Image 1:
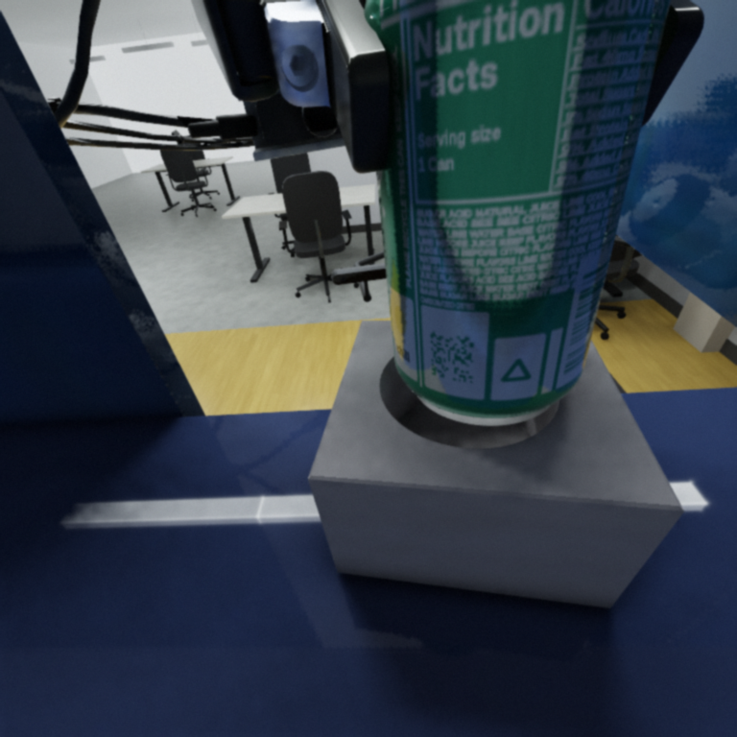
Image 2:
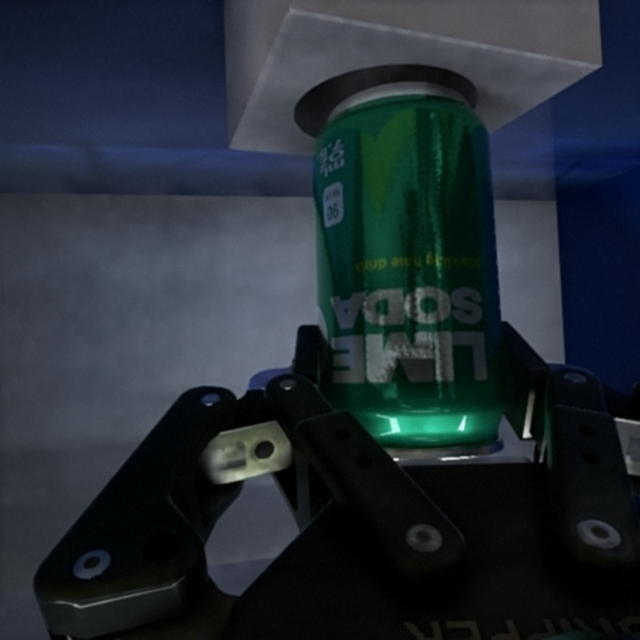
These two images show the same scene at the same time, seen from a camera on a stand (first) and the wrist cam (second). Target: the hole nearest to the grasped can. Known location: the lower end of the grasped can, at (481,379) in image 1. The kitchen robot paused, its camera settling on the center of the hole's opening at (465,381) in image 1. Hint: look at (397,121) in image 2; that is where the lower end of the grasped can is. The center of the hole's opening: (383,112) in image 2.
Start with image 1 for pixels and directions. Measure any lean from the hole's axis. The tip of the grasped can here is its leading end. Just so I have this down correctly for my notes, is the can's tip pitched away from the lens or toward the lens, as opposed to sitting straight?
Toward
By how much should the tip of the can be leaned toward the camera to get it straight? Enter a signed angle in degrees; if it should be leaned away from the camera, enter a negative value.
-3.8°
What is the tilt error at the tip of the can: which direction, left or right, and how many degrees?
Right, 2.7°
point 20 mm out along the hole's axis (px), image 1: (469,332)
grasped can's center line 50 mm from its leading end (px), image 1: (490,225)
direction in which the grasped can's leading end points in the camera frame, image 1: [0.12, 0.83, 0.54]
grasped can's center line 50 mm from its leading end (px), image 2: (403,268)
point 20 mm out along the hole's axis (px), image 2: (386,173)
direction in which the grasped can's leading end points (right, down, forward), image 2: [-0.03, -0.99, 0.11]
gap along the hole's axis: 1.9 mm
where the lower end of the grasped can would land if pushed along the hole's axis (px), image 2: (396,115)
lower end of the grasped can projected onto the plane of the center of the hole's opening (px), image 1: (481,383)
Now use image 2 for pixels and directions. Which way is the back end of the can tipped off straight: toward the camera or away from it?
The back end is tipped toward the camera.
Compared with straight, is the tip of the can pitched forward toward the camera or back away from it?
The tip is pitched back away from the camera.
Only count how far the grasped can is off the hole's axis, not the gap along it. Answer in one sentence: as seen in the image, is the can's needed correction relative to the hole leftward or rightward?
Its needed correction is leftward.
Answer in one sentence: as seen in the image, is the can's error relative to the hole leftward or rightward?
Its error is rightward.
